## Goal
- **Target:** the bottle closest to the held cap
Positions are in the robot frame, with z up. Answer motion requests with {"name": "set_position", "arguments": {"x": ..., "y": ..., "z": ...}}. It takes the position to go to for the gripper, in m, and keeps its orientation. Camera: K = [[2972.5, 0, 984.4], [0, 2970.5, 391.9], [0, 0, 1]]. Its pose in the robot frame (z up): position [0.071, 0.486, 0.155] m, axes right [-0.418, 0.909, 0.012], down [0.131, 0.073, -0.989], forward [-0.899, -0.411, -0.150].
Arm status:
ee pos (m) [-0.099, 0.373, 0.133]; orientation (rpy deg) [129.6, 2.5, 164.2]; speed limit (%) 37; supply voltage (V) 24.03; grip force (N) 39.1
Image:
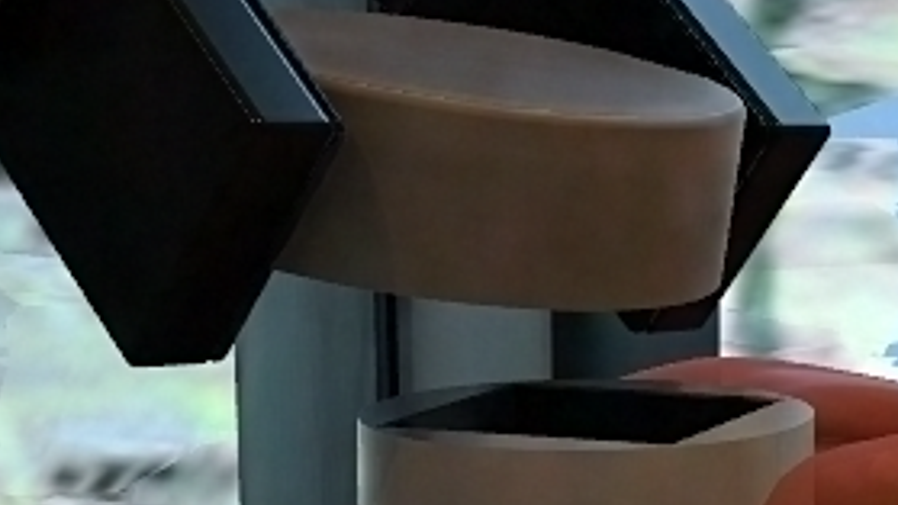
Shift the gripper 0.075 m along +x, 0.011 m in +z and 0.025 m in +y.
{"name": "set_position", "arguments": {"x": -0.024, "y": 0.398, "z": 0.144}}
